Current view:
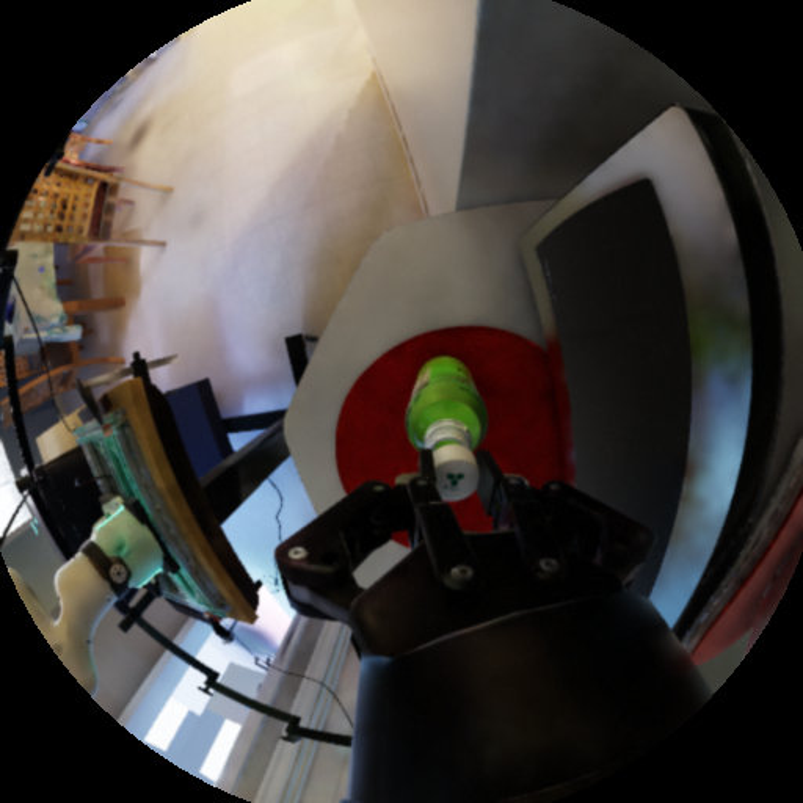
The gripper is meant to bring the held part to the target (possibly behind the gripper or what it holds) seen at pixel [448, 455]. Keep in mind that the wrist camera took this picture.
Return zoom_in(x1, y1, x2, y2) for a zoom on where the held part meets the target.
zoom_in(350, 400, 510, 560)
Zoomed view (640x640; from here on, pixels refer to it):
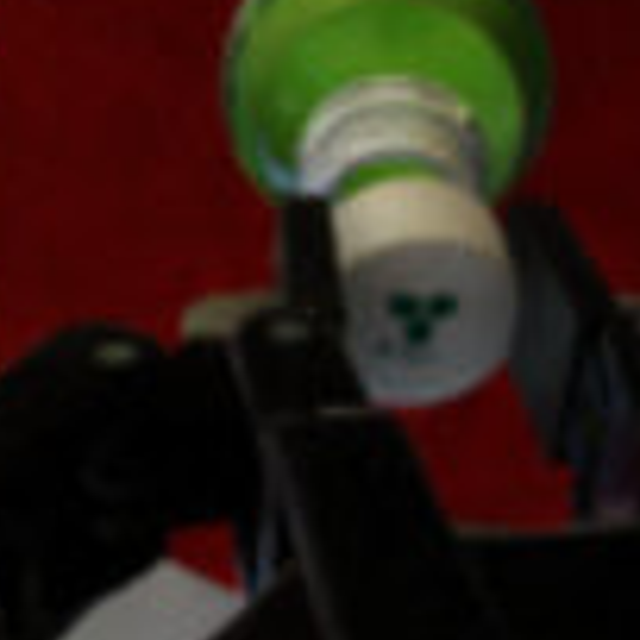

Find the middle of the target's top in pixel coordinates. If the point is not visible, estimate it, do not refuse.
(394, 222)

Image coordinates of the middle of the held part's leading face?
(405, 260)

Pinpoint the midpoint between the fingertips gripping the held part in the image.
(411, 261)

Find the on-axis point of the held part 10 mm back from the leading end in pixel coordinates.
(413, 297)

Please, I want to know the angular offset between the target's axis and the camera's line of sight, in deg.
27

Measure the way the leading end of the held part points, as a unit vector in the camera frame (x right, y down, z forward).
[0.02, -0.34, 0.94]

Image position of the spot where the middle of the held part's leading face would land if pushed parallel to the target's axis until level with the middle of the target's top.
(404, 249)

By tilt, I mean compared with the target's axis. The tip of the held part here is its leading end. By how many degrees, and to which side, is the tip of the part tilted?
5° to the left

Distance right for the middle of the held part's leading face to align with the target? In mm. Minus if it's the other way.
-1.2

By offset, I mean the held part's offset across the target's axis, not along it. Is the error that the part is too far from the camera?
Yes

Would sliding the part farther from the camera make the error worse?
Yes
